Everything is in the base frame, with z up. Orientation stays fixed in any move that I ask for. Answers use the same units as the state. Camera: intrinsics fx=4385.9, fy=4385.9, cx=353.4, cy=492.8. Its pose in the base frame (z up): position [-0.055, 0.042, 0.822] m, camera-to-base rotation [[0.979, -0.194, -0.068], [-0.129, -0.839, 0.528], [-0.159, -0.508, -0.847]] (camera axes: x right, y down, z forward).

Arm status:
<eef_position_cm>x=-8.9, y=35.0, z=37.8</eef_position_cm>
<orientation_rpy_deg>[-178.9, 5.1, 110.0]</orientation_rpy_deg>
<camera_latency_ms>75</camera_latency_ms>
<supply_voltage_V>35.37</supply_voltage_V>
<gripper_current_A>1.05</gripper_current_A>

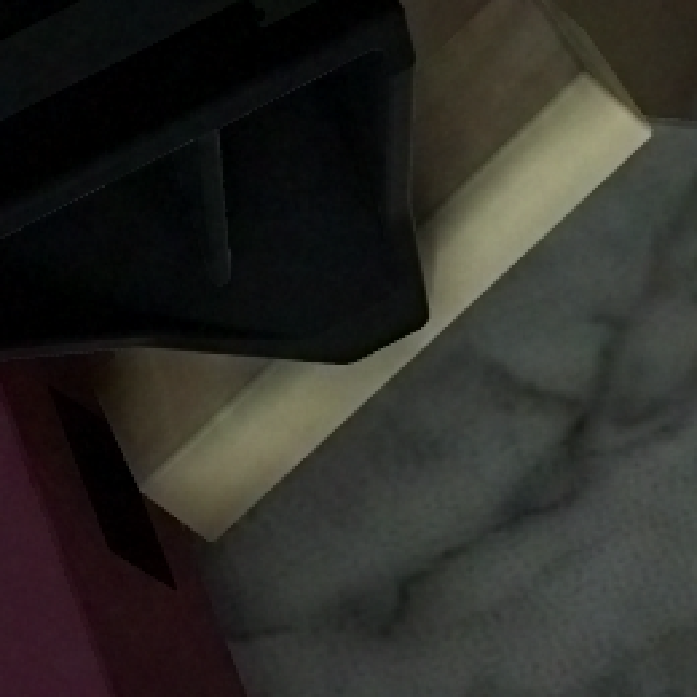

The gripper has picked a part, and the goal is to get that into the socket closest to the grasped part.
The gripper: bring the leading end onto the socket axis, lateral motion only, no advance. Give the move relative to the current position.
x=0.0, y=0.0, z=0.0
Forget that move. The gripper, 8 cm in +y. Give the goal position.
x=-8.9, y=43.0, z=37.8
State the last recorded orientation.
[-178.9, 5.1, 110.0]
